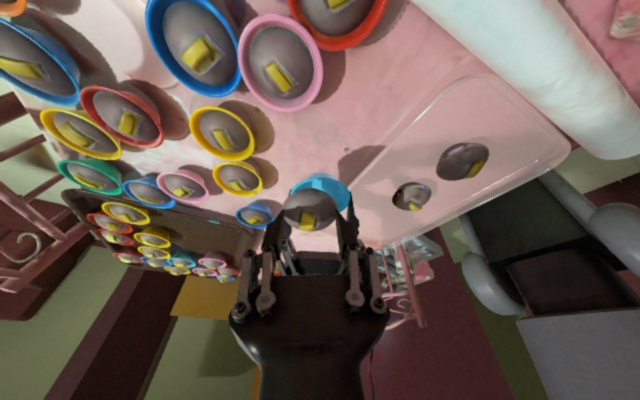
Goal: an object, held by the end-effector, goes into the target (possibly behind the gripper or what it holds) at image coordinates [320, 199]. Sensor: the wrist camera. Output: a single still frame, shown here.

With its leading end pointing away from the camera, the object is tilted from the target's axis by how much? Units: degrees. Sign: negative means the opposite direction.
13
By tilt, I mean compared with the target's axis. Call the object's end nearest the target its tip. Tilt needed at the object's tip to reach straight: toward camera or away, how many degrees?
Toward, 13°
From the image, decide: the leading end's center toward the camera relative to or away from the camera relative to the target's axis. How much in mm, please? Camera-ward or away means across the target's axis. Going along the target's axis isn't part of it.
toward, 7.4 mm
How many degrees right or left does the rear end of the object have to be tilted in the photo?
3° left.
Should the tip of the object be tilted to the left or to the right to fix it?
The tip should be tilted to the right.
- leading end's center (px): (310, 201)
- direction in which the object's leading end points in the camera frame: [-0.04, -0.63, 0.78]
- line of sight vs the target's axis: 51°
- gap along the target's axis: 9.3 mm
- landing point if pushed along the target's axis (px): (310, 195)
